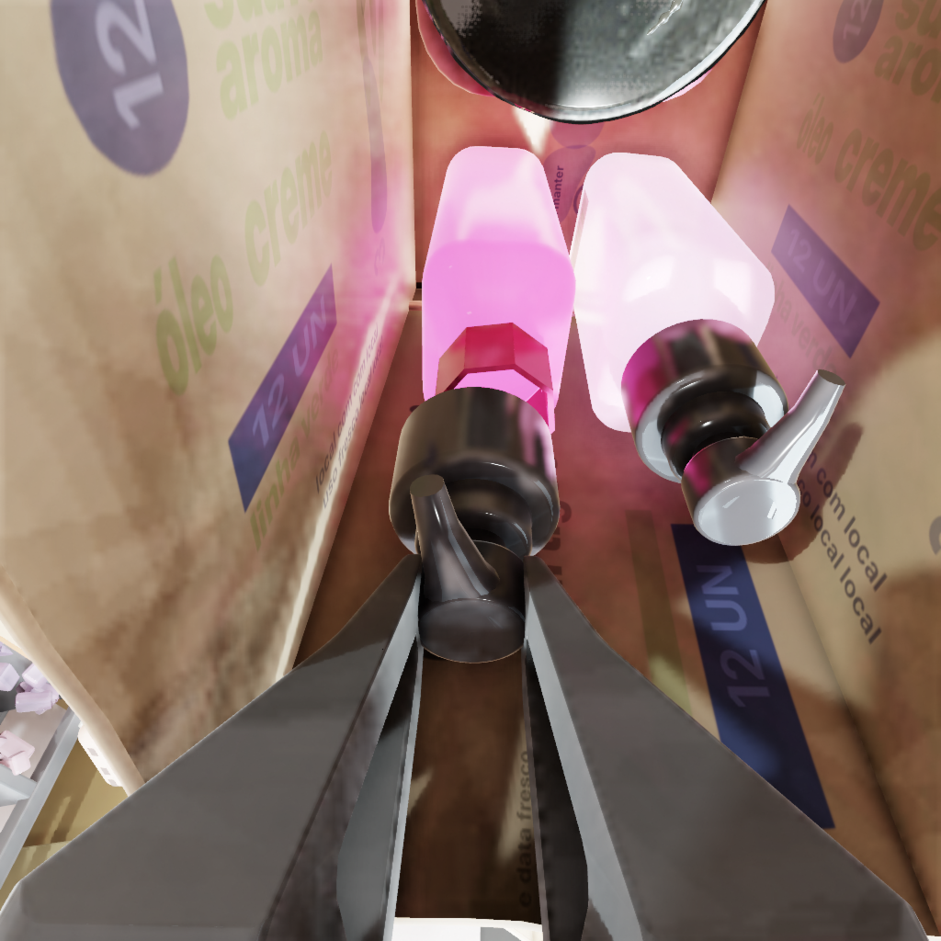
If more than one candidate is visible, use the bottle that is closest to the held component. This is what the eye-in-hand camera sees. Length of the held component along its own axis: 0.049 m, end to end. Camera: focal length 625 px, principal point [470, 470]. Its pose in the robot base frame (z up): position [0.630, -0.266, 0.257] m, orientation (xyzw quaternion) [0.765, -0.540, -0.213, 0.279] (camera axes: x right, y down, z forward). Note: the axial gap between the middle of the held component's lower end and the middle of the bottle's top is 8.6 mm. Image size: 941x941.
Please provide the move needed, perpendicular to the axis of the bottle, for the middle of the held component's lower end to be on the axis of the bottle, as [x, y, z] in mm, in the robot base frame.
[4.8, -3.1, 0.0]

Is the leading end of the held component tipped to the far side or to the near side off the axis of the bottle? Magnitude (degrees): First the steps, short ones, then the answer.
If it were straight, the held component would be seen about 39° from end-on
It's seen about 40° from end-on
Its tail end leans 40 - 39 = 1° to the far side, so its leading end points to the near side
Answer: Near side, 1°

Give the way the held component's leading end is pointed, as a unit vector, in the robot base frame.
[0.00, 0.01, -1.00]

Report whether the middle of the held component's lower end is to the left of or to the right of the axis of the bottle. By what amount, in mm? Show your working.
Leading end at [475, 450], bottle at [495, 416]
Gap along the axis ≈ 8.6 mm
Pushed straight on, it lands at [476, 427]
Its miss has a component of 19.1 px left
Scale that way ≈ 4.18 px/mm
Offset = 19.1 / 4.18 = 4.6 mm
Answer: Left, 4.6 mm

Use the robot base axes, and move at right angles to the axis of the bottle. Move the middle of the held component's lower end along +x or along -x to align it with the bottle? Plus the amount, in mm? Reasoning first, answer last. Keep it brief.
Move right ≈ 4.6 mm, along [0.33, -0.94, 0.00]
Move to the far side ≈ -3.5 mm, along [-0.94, -0.33, 0.00]
x: 4.6 × 0.33 + -3.5 × -0.94 = 4.8 mm
Answer: +x, 4.8 mm

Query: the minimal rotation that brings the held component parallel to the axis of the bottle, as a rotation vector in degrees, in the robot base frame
[0, 0, 0]

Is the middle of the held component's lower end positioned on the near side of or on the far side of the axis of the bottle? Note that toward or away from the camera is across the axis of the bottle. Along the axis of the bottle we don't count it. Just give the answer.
Far side

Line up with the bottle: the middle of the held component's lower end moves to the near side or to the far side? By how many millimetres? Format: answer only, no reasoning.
Near side, 3.5 mm

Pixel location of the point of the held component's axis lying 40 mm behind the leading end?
[472, 590]

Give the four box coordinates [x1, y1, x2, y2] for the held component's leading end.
[399, 386, 551, 505]

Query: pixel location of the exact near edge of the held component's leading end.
[475, 386]

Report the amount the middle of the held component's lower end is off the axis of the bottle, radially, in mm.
5.8 mm
